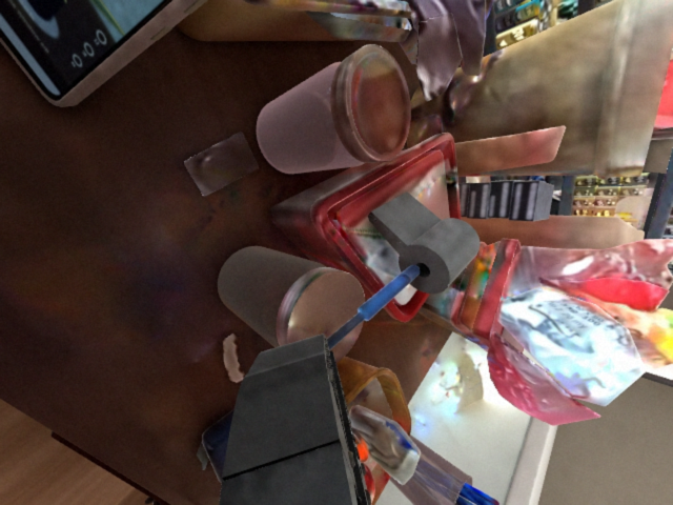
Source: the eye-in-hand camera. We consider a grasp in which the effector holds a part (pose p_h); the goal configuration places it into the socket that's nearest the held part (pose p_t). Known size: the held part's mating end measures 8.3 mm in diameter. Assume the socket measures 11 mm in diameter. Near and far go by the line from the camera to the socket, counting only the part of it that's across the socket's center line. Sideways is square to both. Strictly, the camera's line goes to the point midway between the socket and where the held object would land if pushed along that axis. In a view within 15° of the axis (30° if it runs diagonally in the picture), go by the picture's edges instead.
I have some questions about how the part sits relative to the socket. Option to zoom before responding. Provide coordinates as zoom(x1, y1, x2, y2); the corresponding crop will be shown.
zoom(360, 210, 470, 320)
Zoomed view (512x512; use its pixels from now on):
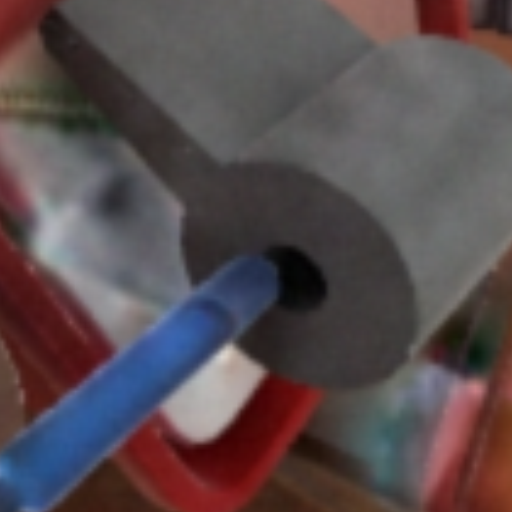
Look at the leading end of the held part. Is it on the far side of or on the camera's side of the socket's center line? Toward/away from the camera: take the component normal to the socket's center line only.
Far side
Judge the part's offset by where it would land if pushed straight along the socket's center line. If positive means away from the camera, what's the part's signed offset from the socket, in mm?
+2.4 mm
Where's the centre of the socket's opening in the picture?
(290, 279)
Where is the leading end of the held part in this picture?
(262, 272)
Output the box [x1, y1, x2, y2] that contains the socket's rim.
[256, 244, 326, 313]
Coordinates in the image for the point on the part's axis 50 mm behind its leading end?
(35, 470)
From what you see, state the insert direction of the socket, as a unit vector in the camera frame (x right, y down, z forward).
[0.70, -0.44, 0.56]
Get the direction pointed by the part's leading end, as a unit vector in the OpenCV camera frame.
[0.72, -0.44, 0.54]
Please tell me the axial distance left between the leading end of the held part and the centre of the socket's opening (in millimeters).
0.4 mm
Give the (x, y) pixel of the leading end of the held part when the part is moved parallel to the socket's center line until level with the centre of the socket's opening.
(264, 270)
